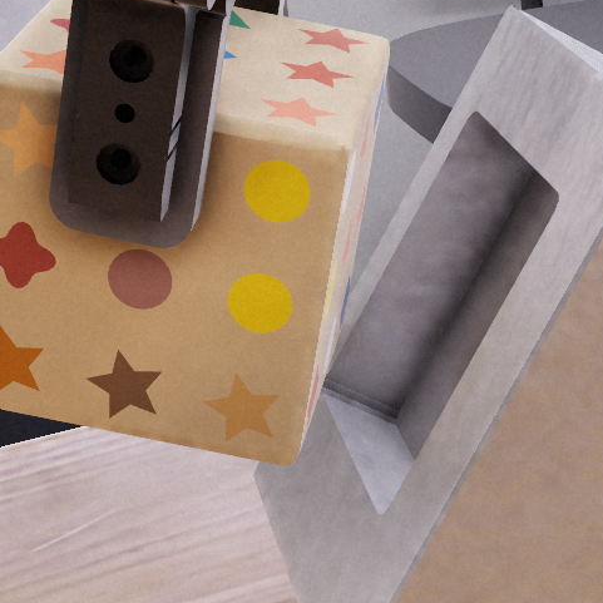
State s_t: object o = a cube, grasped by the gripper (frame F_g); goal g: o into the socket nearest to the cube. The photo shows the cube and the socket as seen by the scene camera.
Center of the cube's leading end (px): [346, 245]
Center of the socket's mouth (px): [430, 301]
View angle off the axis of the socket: 70.5°
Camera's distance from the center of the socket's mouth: 36.0 cm
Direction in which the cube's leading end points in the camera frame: [0.98, 0.20, 0.00]
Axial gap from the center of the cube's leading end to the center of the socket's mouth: 0.0161 m
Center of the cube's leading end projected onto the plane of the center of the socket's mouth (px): [428, 284]
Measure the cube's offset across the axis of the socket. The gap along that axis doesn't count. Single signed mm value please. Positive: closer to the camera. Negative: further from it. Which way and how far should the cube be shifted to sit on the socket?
4.4
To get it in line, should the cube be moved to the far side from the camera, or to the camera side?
To the camera side, 4.4 mm.
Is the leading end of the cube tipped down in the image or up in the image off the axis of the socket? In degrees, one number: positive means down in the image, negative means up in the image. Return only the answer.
-13.9
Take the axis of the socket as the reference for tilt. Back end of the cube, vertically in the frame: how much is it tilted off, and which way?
13.9°, down
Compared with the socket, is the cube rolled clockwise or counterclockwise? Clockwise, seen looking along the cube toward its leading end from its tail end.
Clockwise
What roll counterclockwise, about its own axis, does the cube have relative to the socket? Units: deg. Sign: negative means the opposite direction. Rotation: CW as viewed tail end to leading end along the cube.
-10.9
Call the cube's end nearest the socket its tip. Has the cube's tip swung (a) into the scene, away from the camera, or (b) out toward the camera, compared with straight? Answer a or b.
b
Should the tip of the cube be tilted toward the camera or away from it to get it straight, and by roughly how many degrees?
Away from the camera, 20.7°
